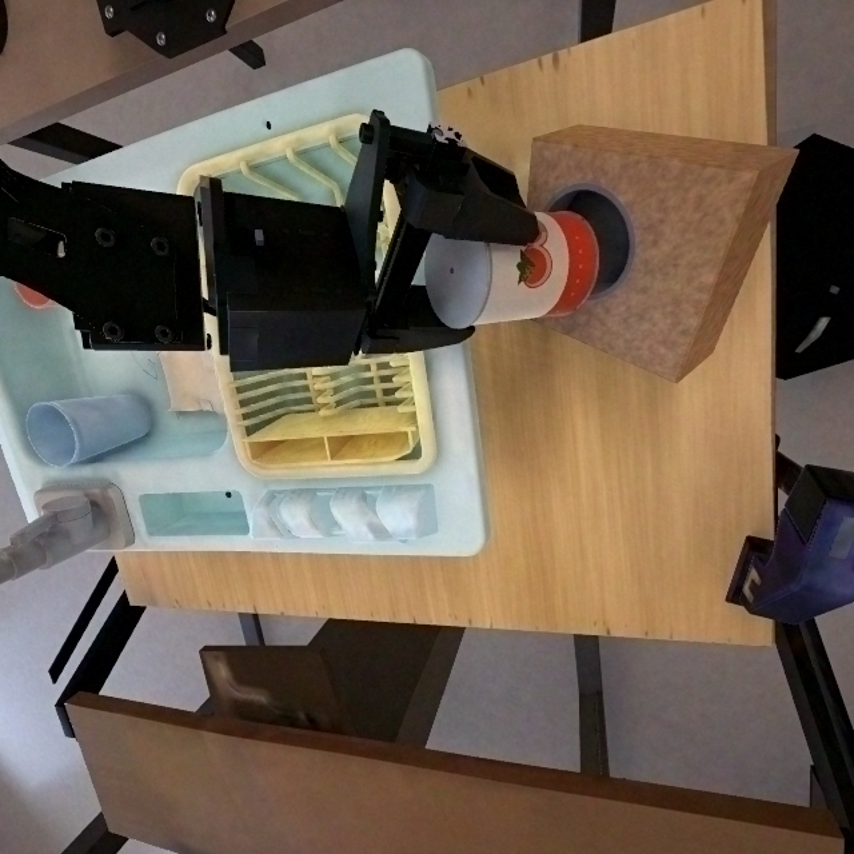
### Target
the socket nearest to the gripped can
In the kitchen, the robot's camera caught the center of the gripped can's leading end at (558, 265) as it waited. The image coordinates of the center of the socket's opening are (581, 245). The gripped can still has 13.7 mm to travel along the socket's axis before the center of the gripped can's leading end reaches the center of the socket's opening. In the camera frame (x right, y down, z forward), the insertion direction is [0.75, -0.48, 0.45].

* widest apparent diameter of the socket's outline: 105 px
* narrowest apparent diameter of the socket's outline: 88 px
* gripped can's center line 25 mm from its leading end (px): (517, 267)
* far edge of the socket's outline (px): (545, 263)
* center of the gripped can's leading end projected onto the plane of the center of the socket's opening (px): (576, 256)
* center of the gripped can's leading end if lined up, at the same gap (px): (563, 254)

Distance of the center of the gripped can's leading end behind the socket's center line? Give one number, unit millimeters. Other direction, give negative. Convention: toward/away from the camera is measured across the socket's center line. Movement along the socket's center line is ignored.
4.9

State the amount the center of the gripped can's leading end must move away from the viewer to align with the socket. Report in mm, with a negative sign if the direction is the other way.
-4.9

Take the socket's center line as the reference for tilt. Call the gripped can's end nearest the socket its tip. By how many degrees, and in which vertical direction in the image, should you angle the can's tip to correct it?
17° up
